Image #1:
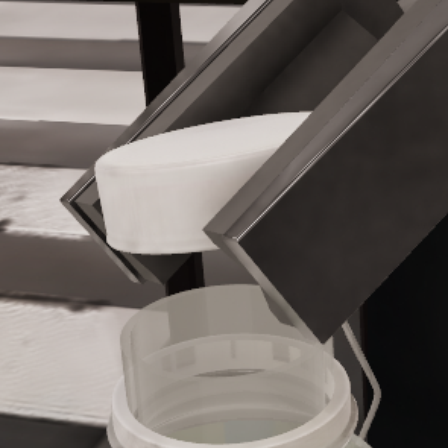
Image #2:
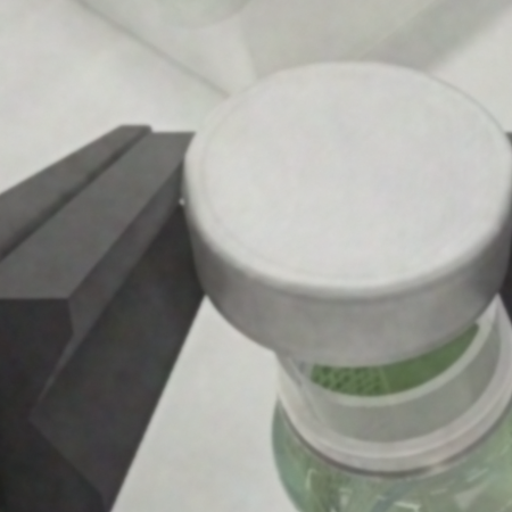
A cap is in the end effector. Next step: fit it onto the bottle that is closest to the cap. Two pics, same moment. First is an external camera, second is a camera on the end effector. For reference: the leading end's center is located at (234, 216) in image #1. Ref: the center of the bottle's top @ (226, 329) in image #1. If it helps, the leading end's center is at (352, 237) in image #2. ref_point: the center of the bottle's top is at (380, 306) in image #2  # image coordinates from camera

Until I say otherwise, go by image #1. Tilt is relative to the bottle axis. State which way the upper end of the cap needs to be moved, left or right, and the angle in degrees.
Right, 6 degrees
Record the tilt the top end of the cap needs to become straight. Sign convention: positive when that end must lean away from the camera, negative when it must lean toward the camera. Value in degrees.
-10°
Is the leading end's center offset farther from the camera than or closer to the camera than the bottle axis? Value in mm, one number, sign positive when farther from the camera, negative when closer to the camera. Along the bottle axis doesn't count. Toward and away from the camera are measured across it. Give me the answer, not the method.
+1.3
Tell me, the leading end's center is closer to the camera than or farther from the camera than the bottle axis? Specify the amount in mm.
1.3 mm farther
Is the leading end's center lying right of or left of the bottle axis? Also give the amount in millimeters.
2.6 mm right
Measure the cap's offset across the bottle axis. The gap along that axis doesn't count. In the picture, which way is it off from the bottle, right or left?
right
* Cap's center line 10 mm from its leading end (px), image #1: (223, 154)
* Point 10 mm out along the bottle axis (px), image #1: (222, 274)
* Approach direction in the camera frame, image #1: [0.04, 0.90, 0.43]
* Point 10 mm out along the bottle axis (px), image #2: (366, 264)
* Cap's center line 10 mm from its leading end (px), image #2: (351, 180)
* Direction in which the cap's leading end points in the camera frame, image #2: [-0.01, 0.55, 0.83]
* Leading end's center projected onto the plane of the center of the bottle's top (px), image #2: (379, 322)
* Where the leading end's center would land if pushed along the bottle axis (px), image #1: (242, 324)
